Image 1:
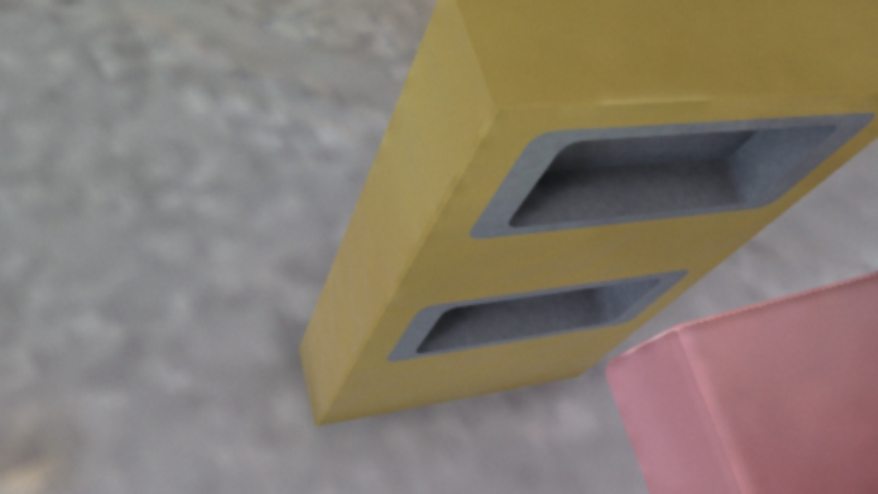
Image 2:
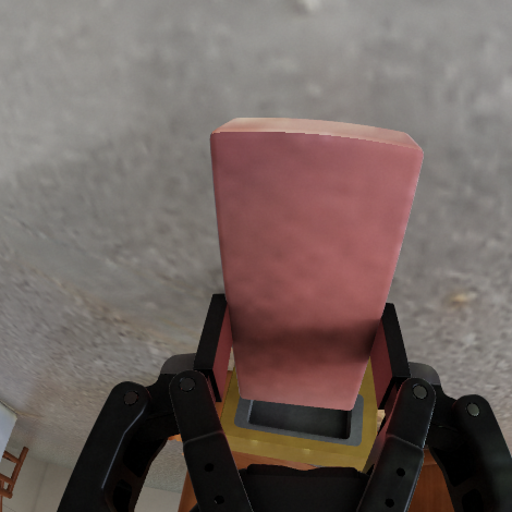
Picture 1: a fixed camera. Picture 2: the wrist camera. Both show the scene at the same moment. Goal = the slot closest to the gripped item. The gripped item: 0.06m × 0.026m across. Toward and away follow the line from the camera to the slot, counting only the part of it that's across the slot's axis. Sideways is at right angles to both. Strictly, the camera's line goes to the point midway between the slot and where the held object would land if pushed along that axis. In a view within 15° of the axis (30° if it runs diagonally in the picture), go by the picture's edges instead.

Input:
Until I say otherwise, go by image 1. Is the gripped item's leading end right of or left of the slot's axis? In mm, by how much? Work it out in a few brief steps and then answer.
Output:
Leading end at (763, 309), slot at (673, 176)
Gap along the axis ≈ 30.7 mm
Pushed straight in, it lands at (698, 169)
Its miss has a component of 25.5 px right
Scale that way ≈ 5.26 px/mm
Offset = 25.5 / 5.26 = 4.8 mm
Answer: 4.8 mm right

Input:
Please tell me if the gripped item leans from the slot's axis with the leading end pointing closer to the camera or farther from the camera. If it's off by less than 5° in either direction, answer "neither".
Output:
Closer

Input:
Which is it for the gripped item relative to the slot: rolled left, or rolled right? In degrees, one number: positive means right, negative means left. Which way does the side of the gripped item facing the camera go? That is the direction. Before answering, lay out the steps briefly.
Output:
Across its leading end, its midline runs from (632, 344) to (876, 278)
Matched to the slot, that would run from (634, 343) to (874, 279)
So it's rolled about 1° left
Answer: -1
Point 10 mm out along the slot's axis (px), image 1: (692, 219)
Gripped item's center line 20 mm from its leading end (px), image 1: (809, 414)
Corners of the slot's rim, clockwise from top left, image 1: (566, 141), (843, 124), (752, 202), (503, 228)
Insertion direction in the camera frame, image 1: [-0.27, -0.87, 0.41]
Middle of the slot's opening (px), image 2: (301, 410)
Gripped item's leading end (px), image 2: (298, 387)
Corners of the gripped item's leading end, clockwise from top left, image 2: (248, 363), (352, 375), (352, 412), (239, 399)
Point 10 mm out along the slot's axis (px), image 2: (303, 402)
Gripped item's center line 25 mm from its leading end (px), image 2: (300, 356)
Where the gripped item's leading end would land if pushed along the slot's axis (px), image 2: (293, 411)
